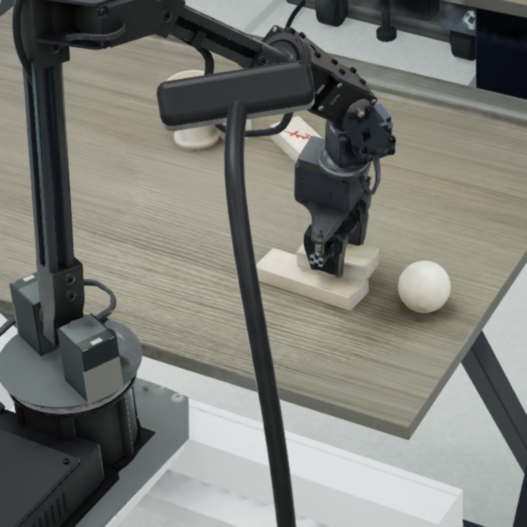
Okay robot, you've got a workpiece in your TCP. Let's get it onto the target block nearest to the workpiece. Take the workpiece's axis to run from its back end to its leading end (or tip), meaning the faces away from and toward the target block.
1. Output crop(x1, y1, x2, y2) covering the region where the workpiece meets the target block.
crop(180, 170, 500, 490)
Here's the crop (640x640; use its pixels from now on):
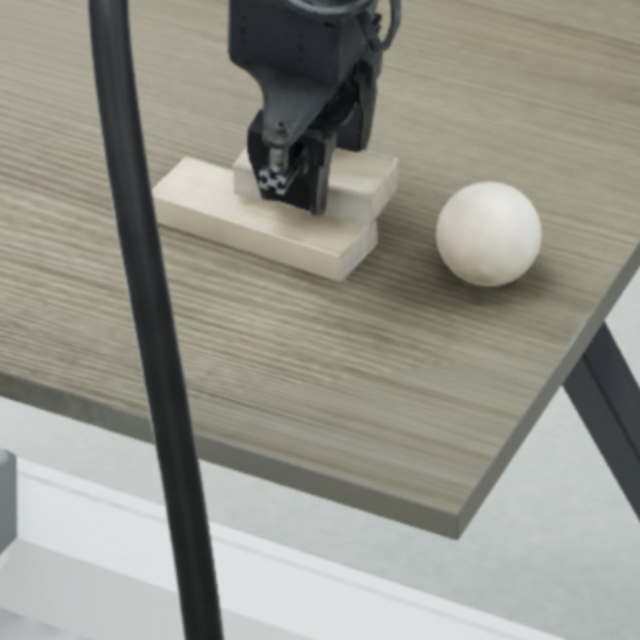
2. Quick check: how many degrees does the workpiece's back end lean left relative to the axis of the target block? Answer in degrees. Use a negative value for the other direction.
-2
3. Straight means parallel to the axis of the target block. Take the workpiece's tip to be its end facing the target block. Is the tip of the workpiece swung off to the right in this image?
No.
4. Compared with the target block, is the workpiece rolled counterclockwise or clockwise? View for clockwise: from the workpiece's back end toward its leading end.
counterclockwise
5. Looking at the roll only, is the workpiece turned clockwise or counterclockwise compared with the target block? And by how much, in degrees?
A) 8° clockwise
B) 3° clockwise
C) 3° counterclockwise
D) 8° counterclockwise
D
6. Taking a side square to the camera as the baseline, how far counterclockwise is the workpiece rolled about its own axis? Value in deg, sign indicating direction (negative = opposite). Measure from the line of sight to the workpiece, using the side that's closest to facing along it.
-22
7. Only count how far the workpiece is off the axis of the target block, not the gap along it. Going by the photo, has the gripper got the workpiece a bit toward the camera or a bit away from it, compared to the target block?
A bit away from the camera, 4.6 mm.
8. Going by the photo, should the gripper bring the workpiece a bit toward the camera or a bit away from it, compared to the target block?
A bit toward the camera, 4.6 mm.
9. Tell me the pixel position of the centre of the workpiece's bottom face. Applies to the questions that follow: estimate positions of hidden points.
(315, 190)
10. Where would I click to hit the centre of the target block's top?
(261, 204)
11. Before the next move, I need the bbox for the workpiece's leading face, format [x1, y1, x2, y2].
[233, 154, 398, 227]
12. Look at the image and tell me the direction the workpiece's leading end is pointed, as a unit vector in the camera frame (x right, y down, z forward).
[0.03, 0.80, 0.60]
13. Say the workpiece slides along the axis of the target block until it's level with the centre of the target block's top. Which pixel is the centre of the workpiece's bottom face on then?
(315, 194)
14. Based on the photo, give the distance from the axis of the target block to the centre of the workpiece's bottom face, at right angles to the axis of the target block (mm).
22.8 mm
